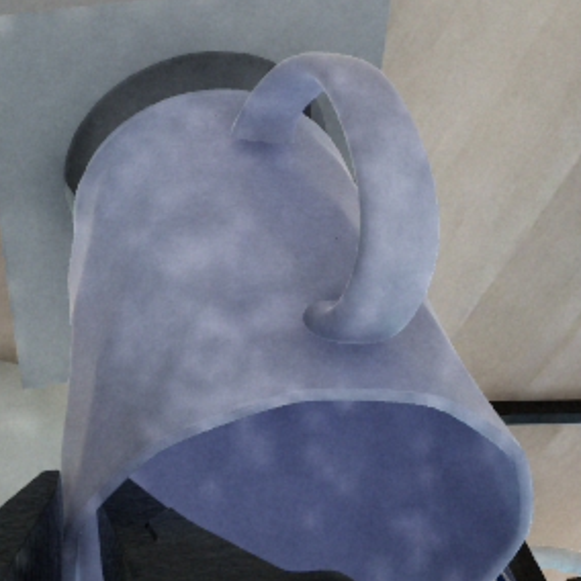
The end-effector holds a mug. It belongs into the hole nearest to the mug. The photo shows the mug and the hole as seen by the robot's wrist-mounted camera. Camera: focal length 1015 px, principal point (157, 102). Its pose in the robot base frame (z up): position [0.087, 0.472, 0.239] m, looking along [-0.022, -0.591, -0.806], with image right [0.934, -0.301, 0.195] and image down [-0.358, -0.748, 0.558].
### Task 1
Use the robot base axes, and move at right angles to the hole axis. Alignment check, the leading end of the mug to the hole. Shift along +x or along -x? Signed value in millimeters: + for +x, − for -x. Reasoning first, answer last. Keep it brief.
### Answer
Move right ≈ 0.4 mm, along [1.00, -0.01, 0.00]
Move farther from the camera ≈ -0.9 mm, along [-0.01, -1.00, 0.00]
x: 0.4 × 1.0 + -0.9 × -0.01 = 0.4 mm
Answer: 0.4
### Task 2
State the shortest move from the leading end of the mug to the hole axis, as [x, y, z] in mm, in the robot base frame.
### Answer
[0.4, 0.8, 0.0]
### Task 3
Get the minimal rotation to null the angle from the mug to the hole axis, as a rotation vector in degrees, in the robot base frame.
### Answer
[2, 4, 0]
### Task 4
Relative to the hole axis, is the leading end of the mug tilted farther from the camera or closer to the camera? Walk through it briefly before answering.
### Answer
Leading end at (208, 199)
50 mm back along its center line: (245, 342)
If it were straight, that would be at (262, 344)
The difference has a component of 6.3 px closer to the camera
At about 3.0 px/mm, that's 6.3 / 3.0 = 2.1 mm
Its tail end leans asin(2.1 / 50) = 2° that way, so its leading end points farther from the camera
Answer: farther
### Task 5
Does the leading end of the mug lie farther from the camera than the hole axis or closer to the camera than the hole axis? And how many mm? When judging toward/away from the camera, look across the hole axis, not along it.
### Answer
farther, 0.9 mm
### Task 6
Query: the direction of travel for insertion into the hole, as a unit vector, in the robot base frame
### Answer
[0.00, 0.00, -1.00]
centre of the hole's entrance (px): (198, 166)
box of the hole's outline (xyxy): [64, 51, 327, 266]
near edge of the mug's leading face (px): (170, 96)
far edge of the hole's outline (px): (231, 255)
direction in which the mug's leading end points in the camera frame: [-0.12, -0.55, 0.83]
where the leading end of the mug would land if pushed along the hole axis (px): (197, 169)
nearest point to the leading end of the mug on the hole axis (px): (209, 196)
